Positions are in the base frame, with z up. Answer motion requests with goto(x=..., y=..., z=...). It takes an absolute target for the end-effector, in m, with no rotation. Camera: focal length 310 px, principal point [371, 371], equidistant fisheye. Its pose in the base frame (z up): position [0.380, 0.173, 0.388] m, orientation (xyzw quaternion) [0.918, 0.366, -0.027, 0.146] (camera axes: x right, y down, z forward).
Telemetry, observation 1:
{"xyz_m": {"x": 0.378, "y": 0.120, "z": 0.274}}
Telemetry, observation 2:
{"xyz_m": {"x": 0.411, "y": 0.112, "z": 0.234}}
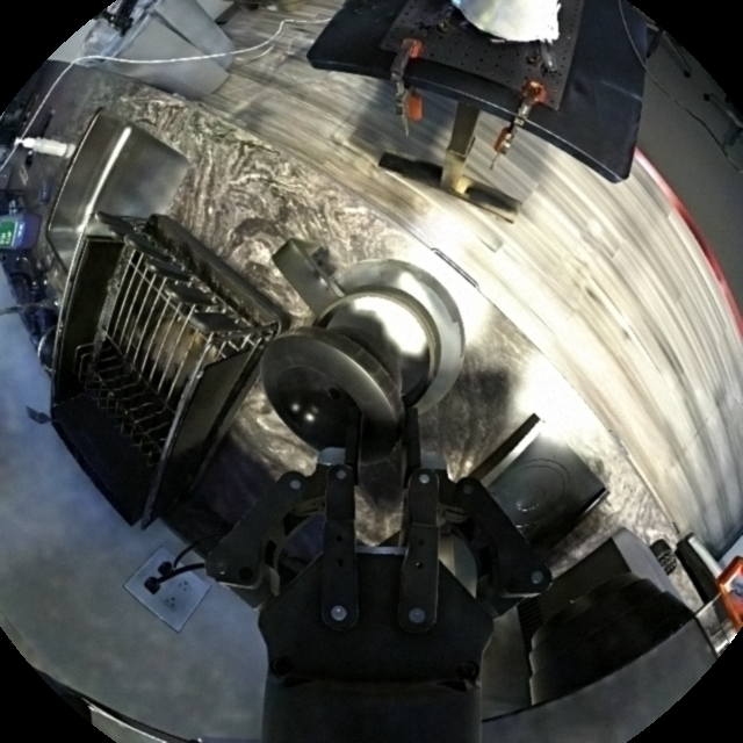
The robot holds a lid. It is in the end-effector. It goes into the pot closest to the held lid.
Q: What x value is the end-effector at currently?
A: 0.411 m
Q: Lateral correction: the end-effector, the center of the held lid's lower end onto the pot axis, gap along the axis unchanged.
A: goto(x=0.413, y=0.113, z=0.234)
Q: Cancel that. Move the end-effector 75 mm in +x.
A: goto(x=0.486, y=0.112, z=0.234)
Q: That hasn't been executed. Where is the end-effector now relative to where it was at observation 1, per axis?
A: {"x": 0.033, "y": -0.008, "z": -0.040}
